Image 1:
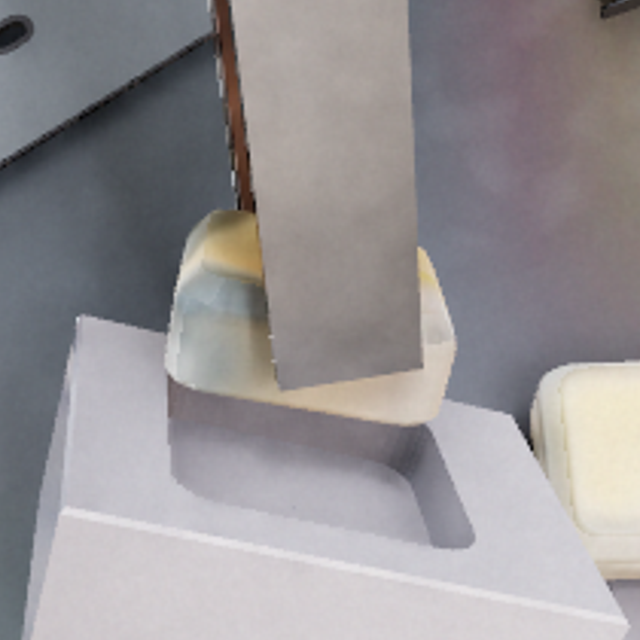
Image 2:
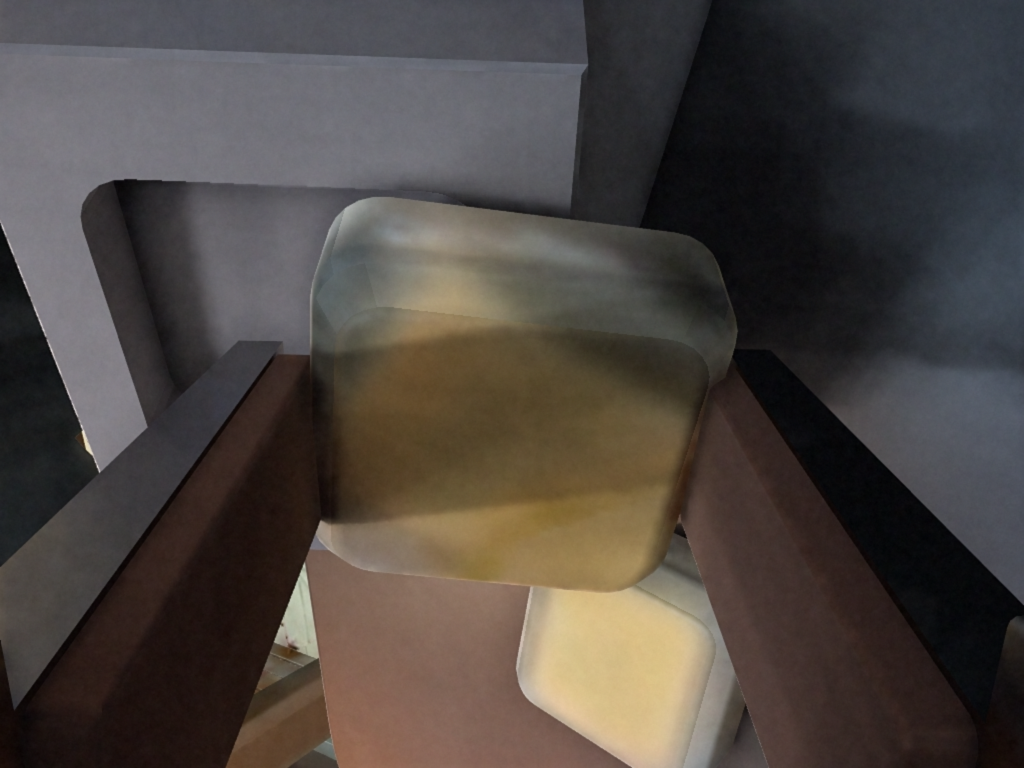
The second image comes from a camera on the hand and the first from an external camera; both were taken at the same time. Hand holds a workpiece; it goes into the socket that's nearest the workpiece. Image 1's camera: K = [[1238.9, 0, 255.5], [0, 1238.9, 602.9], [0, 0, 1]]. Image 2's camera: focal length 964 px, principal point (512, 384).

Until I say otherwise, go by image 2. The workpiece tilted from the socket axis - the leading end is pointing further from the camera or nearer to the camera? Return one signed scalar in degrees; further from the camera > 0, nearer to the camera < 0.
5.8
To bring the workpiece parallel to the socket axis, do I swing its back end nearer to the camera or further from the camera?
further
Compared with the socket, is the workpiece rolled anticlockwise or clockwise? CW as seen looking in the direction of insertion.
clockwise
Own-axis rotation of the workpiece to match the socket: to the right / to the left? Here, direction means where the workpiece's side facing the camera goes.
left
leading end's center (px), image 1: (300, 357)
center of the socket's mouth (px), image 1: (313, 449)
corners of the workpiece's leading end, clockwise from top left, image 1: (179, 291), (415, 332), (441, 435), (160, 387)
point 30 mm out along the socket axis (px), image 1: (399, 198)
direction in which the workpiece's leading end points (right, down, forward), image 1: [-0.17, 0.82, 0.54]
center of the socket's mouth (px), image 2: (302, 345)
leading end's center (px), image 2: (508, 371)
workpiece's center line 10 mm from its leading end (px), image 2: (507, 441)
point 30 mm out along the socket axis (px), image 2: (228, 616)
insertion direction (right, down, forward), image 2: [0.02, -0.68, 0.73]
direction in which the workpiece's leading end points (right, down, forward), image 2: [0.00, -0.61, 0.79]
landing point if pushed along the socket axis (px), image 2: (509, 350)
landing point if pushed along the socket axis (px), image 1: (293, 378)
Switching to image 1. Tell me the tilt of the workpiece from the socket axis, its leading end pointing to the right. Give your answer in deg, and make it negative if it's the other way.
5.8
